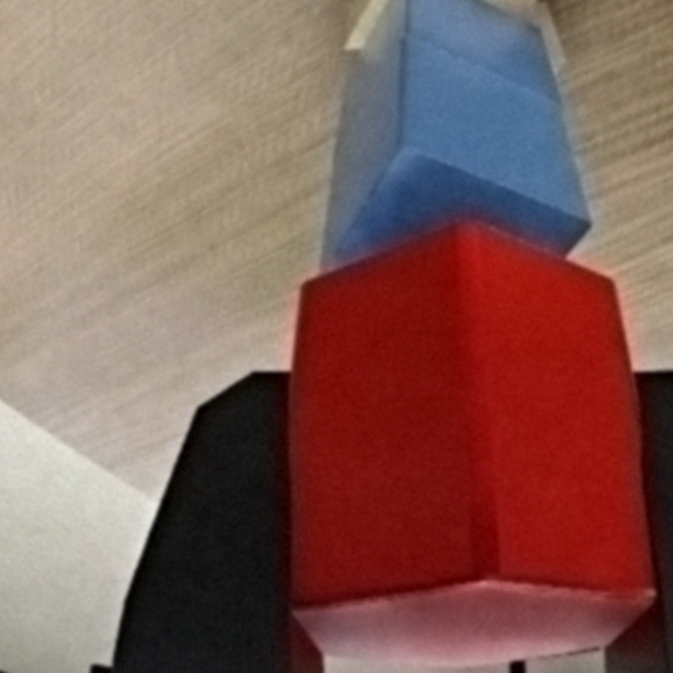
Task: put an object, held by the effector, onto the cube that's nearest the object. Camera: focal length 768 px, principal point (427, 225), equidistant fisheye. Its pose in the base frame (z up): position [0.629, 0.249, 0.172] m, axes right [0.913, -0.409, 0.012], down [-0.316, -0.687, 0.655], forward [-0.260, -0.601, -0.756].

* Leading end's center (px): (457, 331)
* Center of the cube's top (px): (451, 259)
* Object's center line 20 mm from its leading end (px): (463, 468)
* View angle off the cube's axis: 44°
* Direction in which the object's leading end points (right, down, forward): [-0.01, -0.74, 0.67]
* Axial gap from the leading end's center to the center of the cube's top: 11.9 mm
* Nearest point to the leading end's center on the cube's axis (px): (454, 322)
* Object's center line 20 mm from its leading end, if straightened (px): (464, 459)
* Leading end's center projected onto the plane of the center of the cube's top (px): (454, 268)

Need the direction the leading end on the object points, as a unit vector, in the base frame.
[0.05, 0.11, -0.99]

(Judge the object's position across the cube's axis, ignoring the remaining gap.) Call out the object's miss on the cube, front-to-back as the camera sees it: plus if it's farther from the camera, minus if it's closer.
+1.9 mm

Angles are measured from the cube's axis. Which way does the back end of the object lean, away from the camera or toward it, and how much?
Away from the camera, 7 degrees.

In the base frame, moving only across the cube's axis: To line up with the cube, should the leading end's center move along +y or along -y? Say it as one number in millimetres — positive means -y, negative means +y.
-1.9

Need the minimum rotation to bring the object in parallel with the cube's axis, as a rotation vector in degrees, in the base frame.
[-6, 3, 0]
